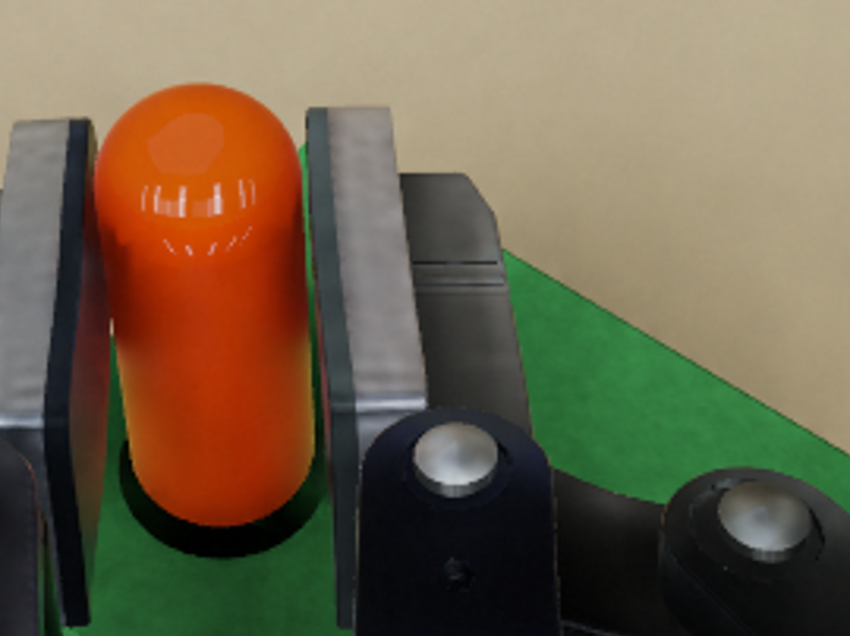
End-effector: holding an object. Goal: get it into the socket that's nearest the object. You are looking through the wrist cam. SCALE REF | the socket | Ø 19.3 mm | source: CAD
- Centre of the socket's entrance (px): (223, 465)
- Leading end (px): (222, 445)
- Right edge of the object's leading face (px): (314, 439)
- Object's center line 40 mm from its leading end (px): (199, 197)
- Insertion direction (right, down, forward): [0.04, 0.64, 0.77]
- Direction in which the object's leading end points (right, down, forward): [0.05, 0.59, 0.81]
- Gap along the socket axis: 3.2 mm
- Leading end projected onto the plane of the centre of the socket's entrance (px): (223, 464)
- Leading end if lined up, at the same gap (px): (222, 446)

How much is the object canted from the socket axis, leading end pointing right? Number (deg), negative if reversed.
1

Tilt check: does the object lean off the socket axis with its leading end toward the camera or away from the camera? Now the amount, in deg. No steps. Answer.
Away, 4°

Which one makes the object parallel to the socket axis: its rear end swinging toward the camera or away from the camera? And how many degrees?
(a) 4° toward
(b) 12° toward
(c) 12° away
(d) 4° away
d
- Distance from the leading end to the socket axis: 0.1 mm
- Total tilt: 4°
